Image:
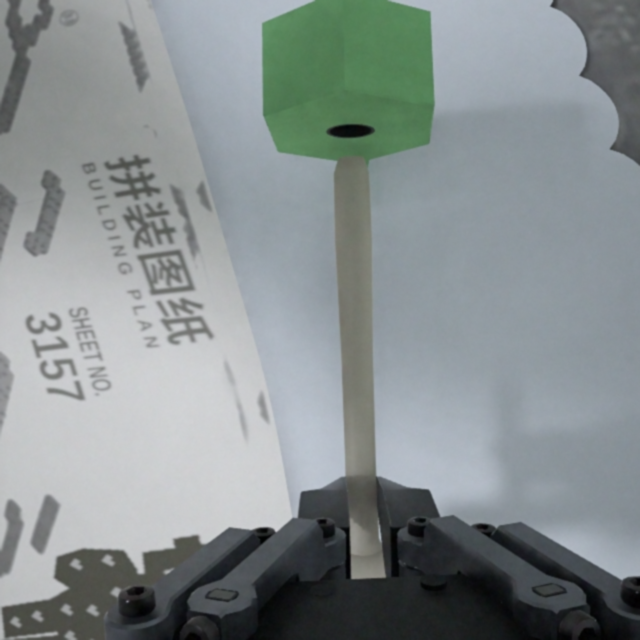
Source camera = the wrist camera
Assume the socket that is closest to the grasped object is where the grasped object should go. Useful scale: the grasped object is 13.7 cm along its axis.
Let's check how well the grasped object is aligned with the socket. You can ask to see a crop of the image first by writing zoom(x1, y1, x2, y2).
zoom(220, 100, 460, 340)
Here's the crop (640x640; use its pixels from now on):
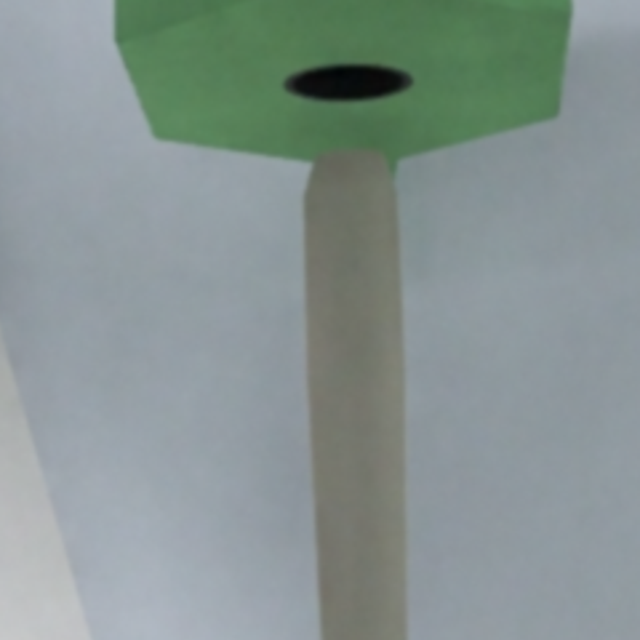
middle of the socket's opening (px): (348, 83)
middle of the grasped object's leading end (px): (348, 149)
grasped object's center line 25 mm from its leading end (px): (355, 348)
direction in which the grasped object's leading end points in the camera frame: [-0.02, -0.99, 0.16]
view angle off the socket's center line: 67°
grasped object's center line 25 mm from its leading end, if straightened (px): (354, 348)
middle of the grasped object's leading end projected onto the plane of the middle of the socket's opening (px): (347, 101)

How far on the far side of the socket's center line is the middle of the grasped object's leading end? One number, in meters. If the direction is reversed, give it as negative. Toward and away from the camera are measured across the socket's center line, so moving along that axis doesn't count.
+0.0057

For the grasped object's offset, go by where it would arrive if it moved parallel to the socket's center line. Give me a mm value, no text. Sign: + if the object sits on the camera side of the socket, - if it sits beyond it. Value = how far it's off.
-5.7

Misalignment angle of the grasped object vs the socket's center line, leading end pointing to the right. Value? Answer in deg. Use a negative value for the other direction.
0

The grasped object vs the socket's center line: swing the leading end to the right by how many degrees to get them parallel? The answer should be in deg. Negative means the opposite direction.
0

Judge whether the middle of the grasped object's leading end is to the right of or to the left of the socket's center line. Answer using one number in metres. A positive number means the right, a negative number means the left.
-0.0001
